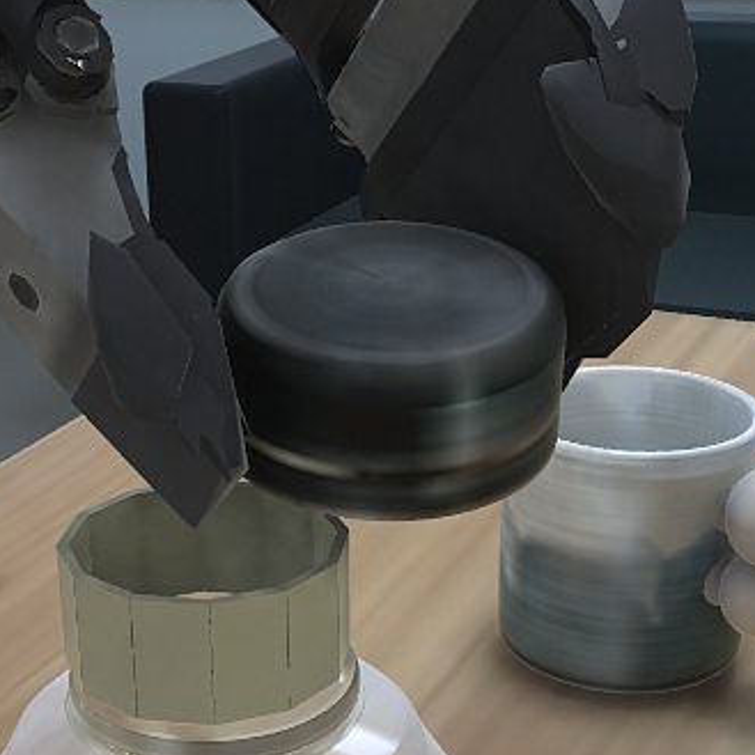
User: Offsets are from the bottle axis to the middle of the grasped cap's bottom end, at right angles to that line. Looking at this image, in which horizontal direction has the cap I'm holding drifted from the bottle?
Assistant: To the right.
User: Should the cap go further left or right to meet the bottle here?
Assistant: left
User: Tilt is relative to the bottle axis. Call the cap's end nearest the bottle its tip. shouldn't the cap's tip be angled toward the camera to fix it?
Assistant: yes
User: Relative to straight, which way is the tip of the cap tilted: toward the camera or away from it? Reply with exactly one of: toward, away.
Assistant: away
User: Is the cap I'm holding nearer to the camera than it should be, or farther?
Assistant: It's farther than it should be.
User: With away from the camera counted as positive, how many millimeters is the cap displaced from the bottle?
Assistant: 7.5 mm
